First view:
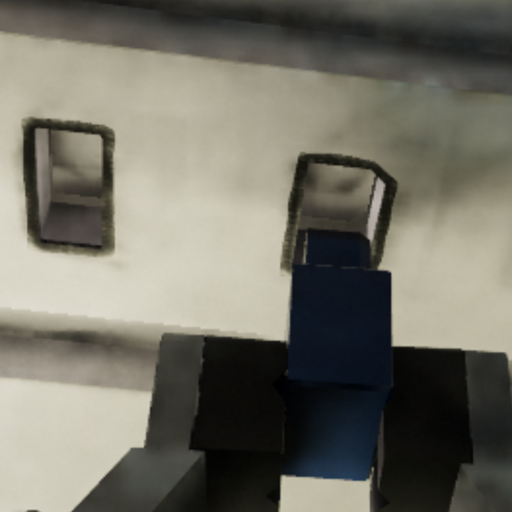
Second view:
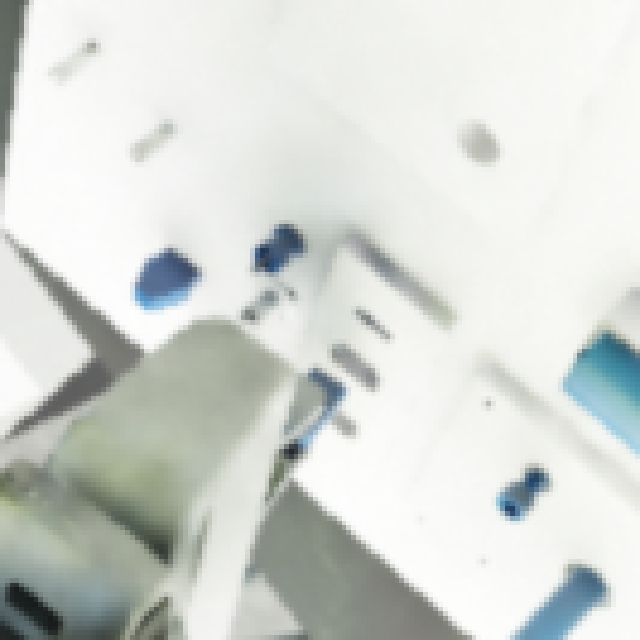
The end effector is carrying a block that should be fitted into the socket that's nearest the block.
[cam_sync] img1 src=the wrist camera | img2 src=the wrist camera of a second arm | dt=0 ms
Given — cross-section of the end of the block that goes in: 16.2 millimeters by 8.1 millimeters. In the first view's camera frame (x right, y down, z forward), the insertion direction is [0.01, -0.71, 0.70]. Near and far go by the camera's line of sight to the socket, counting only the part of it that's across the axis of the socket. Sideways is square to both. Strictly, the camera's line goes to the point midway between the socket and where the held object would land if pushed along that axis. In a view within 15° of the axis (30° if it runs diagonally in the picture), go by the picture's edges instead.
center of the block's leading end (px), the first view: (333, 271)
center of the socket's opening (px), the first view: (338, 222)
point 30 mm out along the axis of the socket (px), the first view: (335, 390)
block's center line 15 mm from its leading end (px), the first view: (330, 367)
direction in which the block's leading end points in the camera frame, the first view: [0.02, -0.78, 0.62]
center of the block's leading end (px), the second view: (329, 382)
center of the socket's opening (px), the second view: (356, 367)
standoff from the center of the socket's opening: 12.3 mm
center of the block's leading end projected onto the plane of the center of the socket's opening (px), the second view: (350, 364)
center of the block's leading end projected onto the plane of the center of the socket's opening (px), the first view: (334, 208)
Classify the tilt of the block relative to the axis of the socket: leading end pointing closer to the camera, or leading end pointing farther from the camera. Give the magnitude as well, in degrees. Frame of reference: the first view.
6 degrees closer
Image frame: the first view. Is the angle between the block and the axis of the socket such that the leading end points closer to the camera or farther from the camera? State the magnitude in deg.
6 degrees closer
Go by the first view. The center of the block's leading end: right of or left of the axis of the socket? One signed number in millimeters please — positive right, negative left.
-0.5
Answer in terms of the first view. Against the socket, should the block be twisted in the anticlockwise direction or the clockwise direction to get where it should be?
clockwise
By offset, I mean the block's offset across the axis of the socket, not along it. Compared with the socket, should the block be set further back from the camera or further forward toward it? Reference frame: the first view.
Further back
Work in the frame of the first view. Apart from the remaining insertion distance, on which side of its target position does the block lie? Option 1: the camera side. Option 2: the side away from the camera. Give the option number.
1
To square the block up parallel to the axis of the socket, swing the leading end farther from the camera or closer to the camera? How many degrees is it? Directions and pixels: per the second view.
2 degrees closer
